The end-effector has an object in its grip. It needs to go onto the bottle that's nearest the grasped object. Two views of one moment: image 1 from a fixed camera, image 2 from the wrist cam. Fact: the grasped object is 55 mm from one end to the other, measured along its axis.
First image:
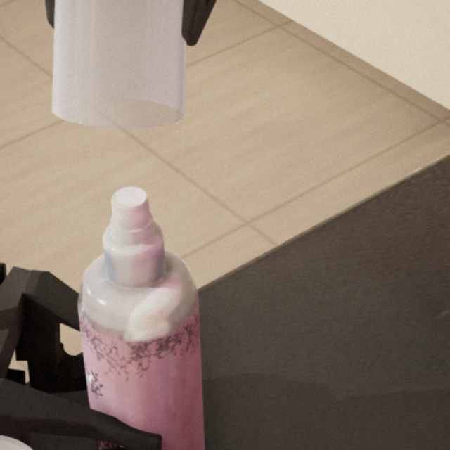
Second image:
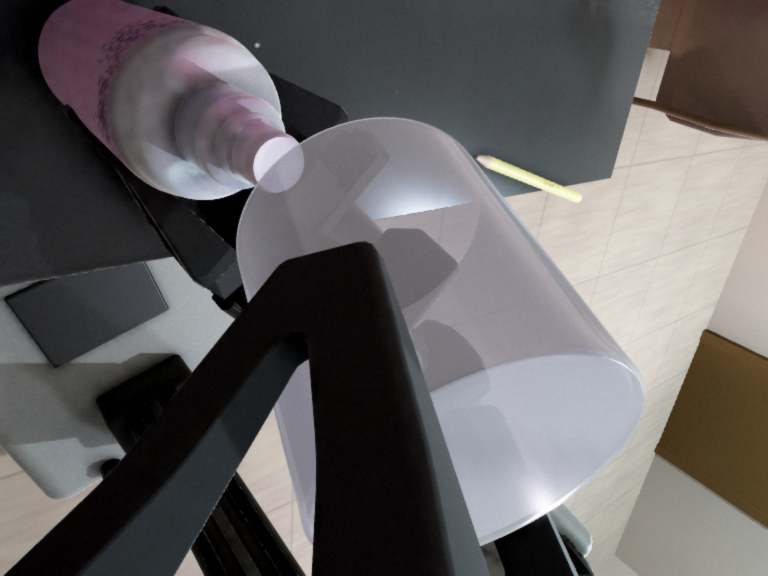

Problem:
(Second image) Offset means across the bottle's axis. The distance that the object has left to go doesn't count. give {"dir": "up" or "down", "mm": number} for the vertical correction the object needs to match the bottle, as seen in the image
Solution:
{"dir": "up", "mm": 3.4}
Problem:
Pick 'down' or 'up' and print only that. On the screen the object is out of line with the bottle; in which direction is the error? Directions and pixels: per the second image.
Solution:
down
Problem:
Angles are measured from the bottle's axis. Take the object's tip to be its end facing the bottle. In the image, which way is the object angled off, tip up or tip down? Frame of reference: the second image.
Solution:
Tip up
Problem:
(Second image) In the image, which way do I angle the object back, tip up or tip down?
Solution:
Tip down
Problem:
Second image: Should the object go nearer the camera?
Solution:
Yes
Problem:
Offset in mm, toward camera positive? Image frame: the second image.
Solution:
-1.2 mm
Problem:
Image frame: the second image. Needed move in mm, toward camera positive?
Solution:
1.2 mm
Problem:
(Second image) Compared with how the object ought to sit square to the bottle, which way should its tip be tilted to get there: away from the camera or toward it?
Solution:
Toward it
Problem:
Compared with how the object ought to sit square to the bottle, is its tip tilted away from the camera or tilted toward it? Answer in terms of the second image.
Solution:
Away from the camera
